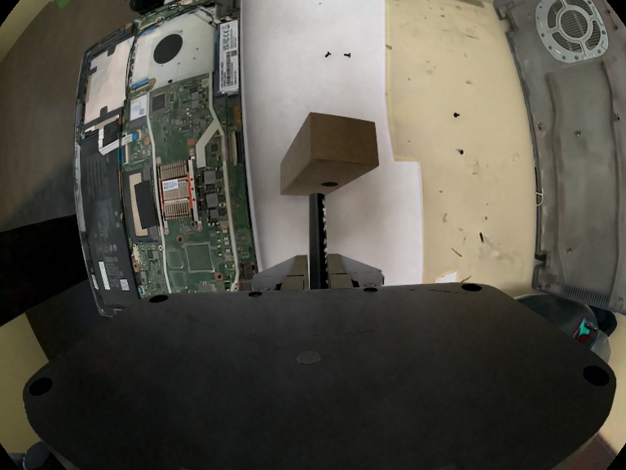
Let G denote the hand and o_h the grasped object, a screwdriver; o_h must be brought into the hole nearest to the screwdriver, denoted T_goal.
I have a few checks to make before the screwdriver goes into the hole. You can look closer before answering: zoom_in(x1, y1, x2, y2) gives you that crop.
zoom_in(260, 150, 370, 260)
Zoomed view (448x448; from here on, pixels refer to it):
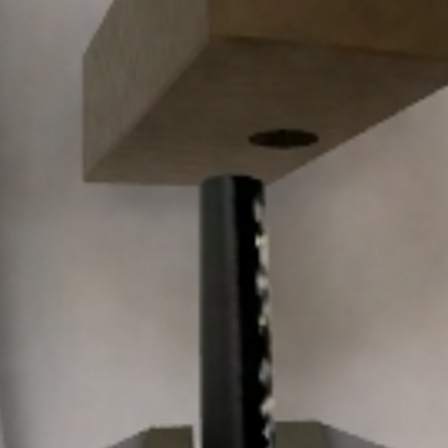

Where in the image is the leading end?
(232, 185)

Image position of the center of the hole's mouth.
(284, 139)

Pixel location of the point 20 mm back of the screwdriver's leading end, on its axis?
(236, 326)

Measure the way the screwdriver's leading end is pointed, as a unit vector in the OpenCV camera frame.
[-0.03, -0.99, 0.13]

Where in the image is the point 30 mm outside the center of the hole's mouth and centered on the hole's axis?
(290, 349)

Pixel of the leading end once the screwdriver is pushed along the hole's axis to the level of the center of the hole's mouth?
(230, 137)

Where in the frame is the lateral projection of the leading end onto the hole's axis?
(285, 186)

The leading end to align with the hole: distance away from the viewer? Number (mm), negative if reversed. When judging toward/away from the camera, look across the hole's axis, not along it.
1.8

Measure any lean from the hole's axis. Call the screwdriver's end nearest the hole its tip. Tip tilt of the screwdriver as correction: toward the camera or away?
As correction, the tip should be tilted 5° toward the camera.

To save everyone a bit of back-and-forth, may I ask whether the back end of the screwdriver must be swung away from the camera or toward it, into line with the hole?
Away

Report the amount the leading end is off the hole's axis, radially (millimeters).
7.8
